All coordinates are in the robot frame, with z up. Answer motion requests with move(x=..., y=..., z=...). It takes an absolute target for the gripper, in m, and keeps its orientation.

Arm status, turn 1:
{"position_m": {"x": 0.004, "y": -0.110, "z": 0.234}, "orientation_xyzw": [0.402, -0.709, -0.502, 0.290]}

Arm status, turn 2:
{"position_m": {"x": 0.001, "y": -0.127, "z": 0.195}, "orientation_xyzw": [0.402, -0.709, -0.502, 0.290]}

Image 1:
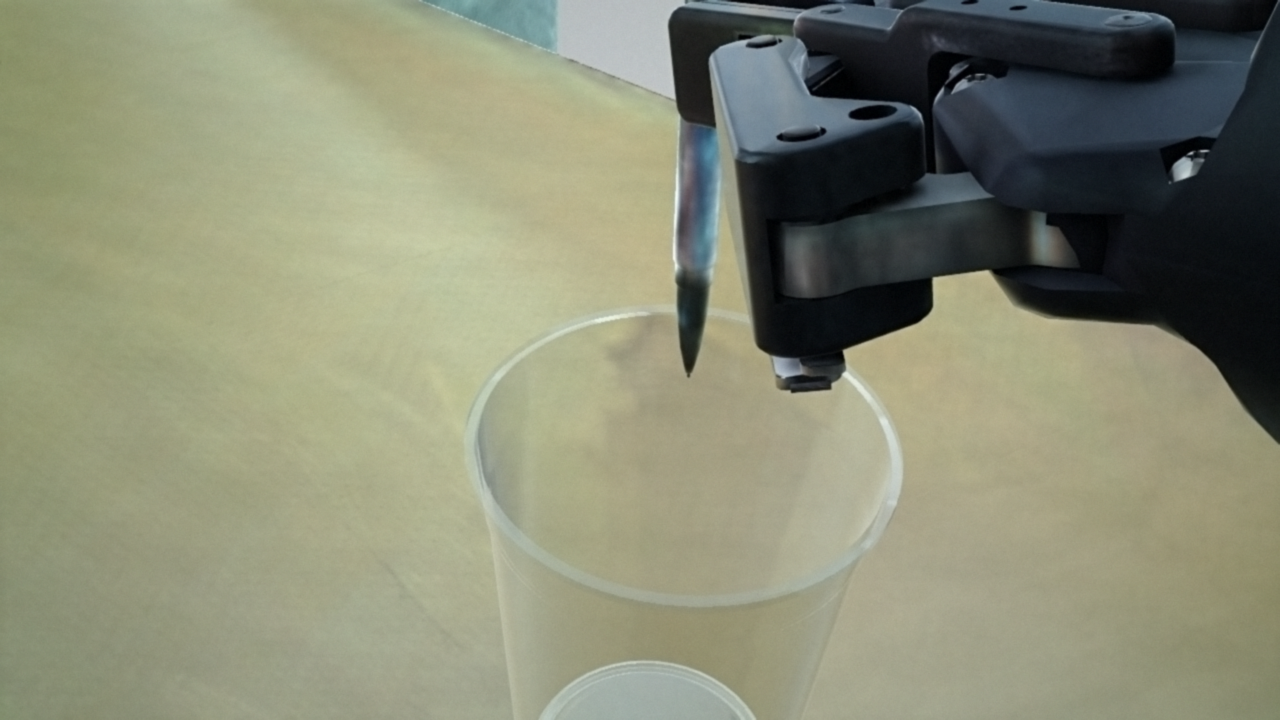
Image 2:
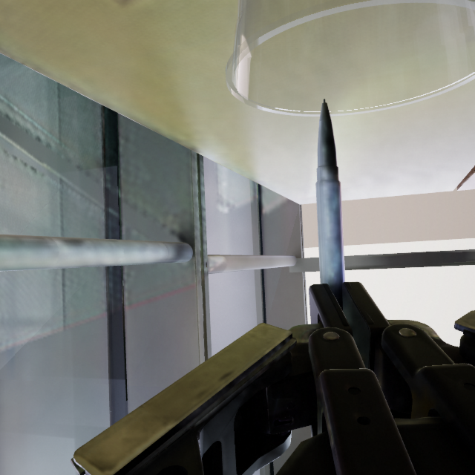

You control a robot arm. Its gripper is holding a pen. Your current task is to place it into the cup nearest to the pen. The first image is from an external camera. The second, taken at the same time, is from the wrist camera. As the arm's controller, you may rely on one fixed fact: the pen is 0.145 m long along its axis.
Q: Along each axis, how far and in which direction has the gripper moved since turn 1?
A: {"x": -0.003, "y": -0.017, "z": -0.039}
